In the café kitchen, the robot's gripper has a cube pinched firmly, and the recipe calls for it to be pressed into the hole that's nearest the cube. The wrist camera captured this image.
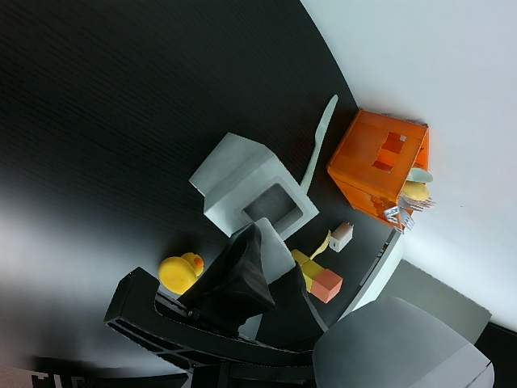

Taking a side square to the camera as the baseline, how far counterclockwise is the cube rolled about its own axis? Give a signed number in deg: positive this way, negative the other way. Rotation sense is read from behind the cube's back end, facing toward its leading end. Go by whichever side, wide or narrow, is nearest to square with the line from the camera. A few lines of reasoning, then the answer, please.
Across its leading end, its midline runs from (239, 254) to (275, 230)
Square to the camera, that would run from (237, 251) to (277, 233)
So it's rolled about 12° counterclockwise
Answer: 12
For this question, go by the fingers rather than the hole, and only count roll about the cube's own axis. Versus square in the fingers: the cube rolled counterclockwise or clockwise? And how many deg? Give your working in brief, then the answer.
Across its leading end, its midline runs from (239, 254) to (275, 230)
Square in the fingers, that would run from (241, 256) to (273, 228)
So it's rolled about 9° clockwise
Answer: clockwise, 9°
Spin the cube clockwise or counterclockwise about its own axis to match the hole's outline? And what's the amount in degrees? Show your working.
Across its leading end, its midline runs from (239, 254) to (275, 230)
Matched to the hole, that would run from (241, 256) to (274, 228)
So it's rolled about 7° clockwise
Answer: counterclockwise, 7°
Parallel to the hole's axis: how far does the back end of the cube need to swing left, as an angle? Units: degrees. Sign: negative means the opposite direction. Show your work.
Leading end at (257, 242)
20 mm back along its center line: (264, 257)
If it were straight, that would be at (262, 259)
The difference has a component of 1.9 px right
At about 1.49 px/mm, that's 1.9 / 1.49 = 1.3 mm
Its back end leans asin(1.3 / 20) = 4° that way, so its leading end points left
Answer: 4
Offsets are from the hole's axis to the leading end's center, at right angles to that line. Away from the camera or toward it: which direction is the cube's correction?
Toward the camera.
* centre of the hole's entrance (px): (272, 213)
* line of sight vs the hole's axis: 30°
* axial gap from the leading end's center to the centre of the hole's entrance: 8.2 mm
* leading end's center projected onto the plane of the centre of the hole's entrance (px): (255, 237)
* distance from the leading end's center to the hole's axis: 23.1 mm
